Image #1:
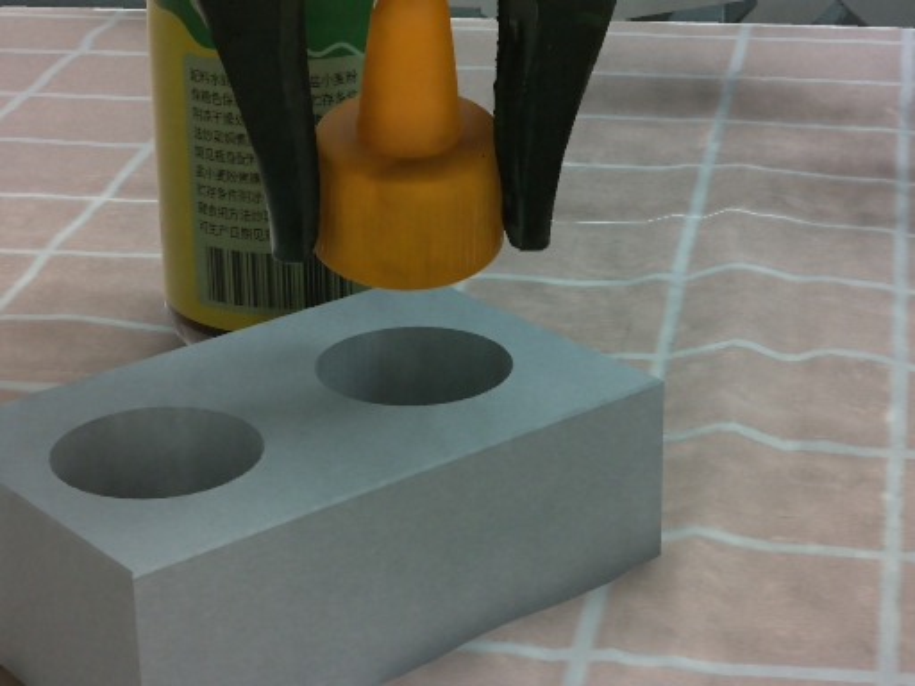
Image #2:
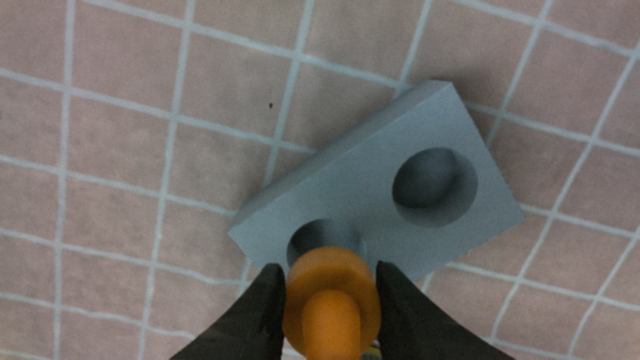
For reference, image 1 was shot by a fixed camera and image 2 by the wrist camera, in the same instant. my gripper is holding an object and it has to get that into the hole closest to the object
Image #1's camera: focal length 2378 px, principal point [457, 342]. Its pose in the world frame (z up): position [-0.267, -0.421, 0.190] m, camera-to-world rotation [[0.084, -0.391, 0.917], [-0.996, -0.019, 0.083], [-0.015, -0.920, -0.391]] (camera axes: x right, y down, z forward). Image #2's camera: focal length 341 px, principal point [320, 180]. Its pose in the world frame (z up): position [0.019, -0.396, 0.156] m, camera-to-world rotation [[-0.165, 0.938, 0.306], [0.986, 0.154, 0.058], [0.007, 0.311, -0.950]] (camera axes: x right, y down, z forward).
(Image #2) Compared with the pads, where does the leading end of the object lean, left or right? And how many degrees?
0°
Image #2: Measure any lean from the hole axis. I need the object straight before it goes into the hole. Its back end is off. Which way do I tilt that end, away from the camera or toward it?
Away from the camera.
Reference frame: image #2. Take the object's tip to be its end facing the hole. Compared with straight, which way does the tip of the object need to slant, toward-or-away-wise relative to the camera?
Toward the camera
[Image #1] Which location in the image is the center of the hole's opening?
[413, 364]
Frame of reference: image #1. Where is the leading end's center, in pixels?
[407, 236]
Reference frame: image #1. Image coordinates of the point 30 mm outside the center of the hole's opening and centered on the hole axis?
[409, 192]
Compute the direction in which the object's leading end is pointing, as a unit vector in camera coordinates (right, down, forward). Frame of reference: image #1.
[-0.01, 0.80, 0.59]
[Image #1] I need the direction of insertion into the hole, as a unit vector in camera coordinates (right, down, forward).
[0.02, 0.92, 0.39]
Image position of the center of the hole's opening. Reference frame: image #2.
[326, 255]
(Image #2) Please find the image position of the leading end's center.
[329, 290]
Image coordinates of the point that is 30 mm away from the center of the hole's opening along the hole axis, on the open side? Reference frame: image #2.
[329, 303]
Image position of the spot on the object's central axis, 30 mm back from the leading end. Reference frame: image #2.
[333, 337]
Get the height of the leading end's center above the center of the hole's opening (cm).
2.23 cm
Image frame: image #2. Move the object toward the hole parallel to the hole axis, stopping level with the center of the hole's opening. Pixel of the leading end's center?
[327, 256]
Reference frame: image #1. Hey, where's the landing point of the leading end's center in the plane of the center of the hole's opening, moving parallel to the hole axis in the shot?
[410, 363]
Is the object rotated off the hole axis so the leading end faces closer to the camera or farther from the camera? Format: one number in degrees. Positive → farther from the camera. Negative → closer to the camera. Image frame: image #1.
13
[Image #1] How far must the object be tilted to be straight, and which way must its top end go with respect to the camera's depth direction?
13 degrees, top end away from the camera
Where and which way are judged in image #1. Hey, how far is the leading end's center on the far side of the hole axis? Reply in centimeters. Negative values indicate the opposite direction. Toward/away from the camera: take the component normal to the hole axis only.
0.05
